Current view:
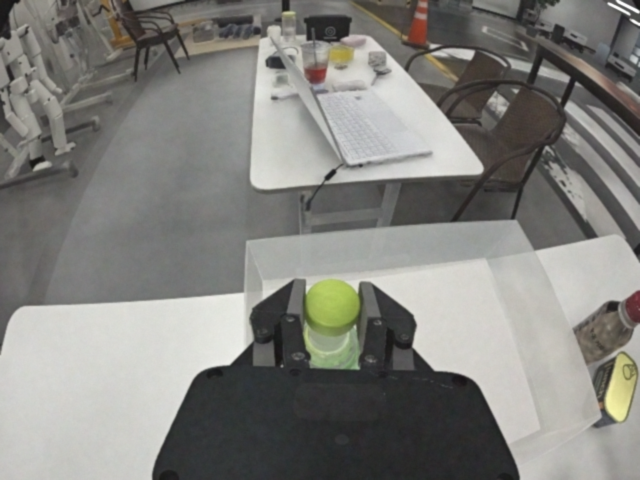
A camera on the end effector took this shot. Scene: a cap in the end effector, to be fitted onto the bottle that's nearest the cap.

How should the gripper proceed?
Shift the cap 0.7 mm left and 2.9 mm away from the camera. Then push it straight on.
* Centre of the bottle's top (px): (328, 327)
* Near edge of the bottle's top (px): (325, 346)
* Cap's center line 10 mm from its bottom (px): (332, 303)
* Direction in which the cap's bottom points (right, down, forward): [-0.02, 0.63, 0.78]
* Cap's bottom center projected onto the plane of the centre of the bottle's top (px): (328, 331)
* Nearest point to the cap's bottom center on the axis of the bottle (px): (330, 307)
